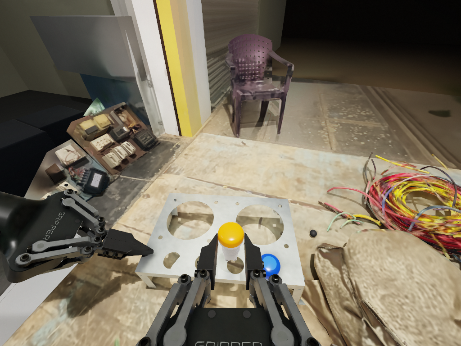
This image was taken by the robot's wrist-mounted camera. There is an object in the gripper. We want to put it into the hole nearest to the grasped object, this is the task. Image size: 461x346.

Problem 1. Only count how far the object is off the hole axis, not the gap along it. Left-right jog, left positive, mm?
-6 mm
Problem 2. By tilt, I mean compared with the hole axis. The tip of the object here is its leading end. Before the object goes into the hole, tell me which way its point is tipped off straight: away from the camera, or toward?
Toward
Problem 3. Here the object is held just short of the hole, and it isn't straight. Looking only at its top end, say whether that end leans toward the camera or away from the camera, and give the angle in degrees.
Away from the camera, 4°
